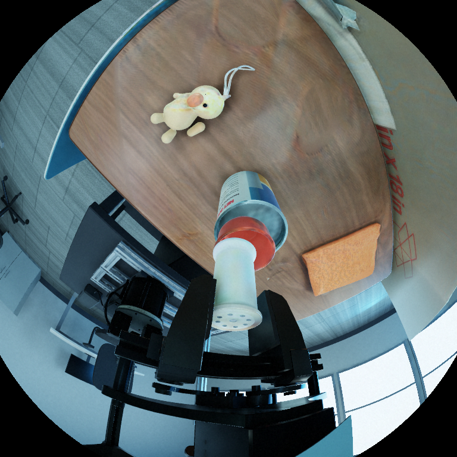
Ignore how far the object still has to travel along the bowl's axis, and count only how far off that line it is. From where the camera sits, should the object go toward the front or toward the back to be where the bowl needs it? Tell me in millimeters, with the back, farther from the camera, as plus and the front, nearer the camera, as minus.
+9.3 mm

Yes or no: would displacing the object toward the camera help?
No

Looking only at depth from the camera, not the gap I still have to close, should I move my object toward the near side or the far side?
Toward the far side.

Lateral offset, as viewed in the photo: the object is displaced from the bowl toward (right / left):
Left
